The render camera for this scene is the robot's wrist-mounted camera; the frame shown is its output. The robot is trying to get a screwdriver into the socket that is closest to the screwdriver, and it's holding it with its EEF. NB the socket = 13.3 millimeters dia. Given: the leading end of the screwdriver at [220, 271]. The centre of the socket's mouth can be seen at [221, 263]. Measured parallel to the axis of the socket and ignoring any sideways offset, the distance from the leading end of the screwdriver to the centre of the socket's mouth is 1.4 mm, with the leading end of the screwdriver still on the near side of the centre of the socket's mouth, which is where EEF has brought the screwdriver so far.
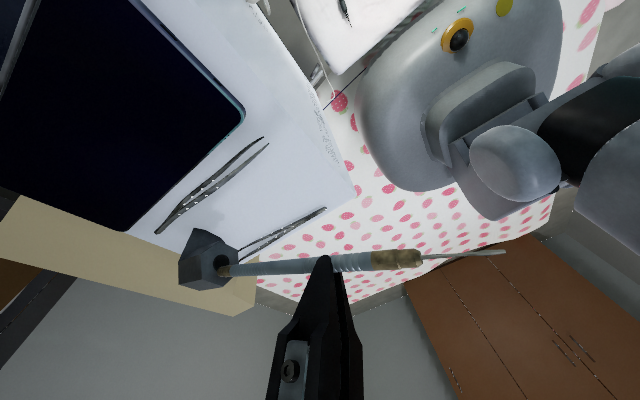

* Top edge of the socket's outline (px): [220, 254]
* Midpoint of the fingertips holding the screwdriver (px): [330, 253]
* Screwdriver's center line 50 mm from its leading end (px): [264, 268]
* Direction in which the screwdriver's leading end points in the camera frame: [-0.82, 0.23, 0.53]
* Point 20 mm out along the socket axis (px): [236, 258]
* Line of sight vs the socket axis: 30°
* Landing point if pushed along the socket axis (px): [219, 271]
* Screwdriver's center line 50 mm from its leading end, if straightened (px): [264, 261]
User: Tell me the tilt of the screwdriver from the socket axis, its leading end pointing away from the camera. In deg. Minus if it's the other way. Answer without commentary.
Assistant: 1
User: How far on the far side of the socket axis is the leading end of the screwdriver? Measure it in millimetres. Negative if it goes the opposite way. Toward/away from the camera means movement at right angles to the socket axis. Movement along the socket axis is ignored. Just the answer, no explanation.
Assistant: -2
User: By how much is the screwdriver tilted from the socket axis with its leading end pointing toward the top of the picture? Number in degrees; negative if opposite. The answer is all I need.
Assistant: 5
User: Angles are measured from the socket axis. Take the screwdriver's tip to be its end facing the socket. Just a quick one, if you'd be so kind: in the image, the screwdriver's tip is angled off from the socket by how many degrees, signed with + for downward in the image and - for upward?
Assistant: -5°
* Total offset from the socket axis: 7 mm
